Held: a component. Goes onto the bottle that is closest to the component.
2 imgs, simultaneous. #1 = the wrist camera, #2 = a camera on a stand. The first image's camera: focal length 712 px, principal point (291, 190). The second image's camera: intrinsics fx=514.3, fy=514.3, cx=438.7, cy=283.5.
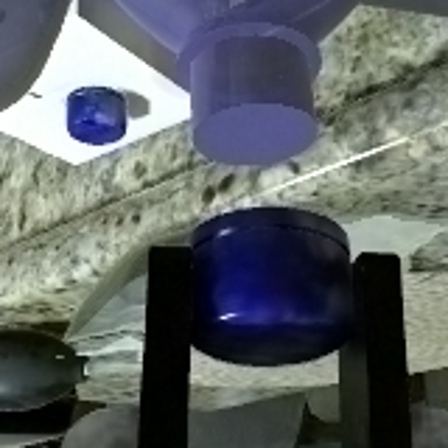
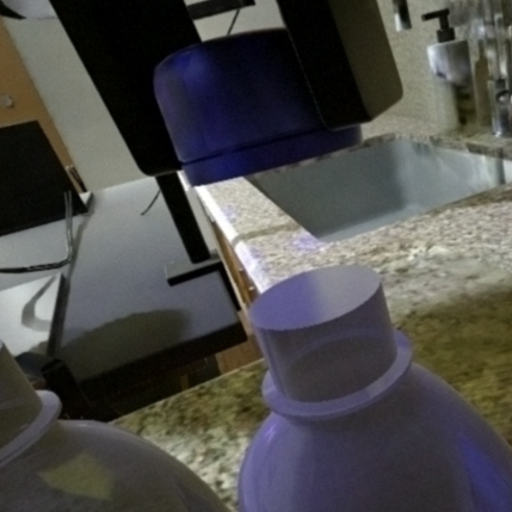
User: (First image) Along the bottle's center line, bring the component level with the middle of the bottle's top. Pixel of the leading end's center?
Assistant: (256, 131)

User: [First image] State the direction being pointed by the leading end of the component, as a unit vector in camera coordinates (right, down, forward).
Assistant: [-0.03, -0.85, 0.52]

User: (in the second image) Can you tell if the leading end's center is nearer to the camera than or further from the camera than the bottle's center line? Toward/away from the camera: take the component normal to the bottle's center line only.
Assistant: further

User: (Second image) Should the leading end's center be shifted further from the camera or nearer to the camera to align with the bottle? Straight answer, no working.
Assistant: nearer

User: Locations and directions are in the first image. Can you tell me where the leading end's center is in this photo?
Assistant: (267, 247)

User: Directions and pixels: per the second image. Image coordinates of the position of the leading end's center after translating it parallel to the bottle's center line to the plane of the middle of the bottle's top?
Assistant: (319, 287)

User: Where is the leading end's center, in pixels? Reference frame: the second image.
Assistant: (280, 163)

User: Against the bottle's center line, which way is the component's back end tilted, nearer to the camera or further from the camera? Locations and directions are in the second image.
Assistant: further

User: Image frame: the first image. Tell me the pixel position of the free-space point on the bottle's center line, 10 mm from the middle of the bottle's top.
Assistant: (259, 180)

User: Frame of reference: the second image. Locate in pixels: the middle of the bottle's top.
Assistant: (314, 293)

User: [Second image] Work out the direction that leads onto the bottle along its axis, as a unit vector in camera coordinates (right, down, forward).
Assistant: [0.17, 0.88, 0.44]

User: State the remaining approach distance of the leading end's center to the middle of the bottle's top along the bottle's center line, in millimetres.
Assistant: 25.1 mm

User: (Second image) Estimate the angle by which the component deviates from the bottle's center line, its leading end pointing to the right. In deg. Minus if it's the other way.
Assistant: +1

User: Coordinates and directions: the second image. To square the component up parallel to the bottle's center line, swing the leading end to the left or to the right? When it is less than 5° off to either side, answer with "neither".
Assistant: neither

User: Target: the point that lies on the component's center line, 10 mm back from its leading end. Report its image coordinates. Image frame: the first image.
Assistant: (268, 296)

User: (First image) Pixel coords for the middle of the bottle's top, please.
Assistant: (255, 137)

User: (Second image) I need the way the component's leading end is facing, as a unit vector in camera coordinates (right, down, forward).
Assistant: [0.23, 0.92, 0.32]

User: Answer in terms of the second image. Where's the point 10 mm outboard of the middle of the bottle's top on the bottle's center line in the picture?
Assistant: (299, 246)

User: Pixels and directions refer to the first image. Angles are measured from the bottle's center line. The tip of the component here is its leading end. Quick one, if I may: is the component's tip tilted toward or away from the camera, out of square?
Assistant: Away

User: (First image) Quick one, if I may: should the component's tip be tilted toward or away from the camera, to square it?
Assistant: Toward
